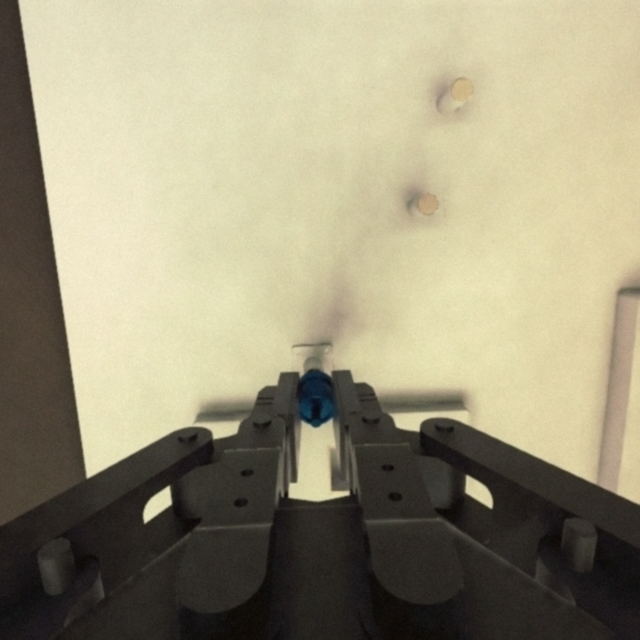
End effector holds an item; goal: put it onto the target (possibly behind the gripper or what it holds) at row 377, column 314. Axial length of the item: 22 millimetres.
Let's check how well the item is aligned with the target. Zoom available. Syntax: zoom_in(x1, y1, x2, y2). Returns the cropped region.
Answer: zoom_in(250, 350, 350, 450)
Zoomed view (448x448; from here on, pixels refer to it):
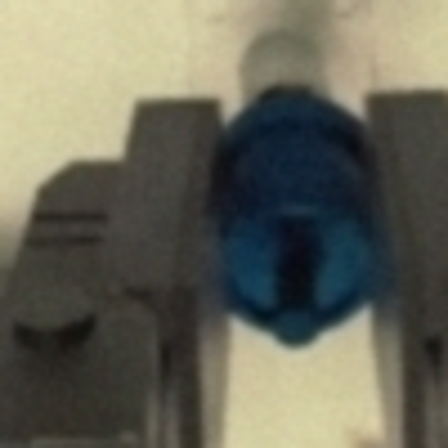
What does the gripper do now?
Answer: Swing the item's back end 3 deg to the right and 16 deg nearer to the camera, pivoting on its leading end. Move the item 2.0 mm nearer to the camera. Then slide it straight on.
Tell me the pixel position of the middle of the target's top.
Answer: (290, 125)
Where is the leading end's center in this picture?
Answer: (296, 158)
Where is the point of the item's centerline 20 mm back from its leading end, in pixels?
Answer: (298, 314)
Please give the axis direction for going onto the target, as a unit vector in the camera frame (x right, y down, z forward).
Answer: [-0.04, -0.19, 0.98]
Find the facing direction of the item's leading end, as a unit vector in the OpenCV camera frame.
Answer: [-0.02, -0.46, 0.89]
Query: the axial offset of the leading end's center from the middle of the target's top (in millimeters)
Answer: 3.1 mm
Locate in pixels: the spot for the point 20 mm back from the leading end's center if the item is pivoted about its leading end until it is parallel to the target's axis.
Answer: (305, 249)
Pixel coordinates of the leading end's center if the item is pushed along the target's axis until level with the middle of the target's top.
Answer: (294, 146)
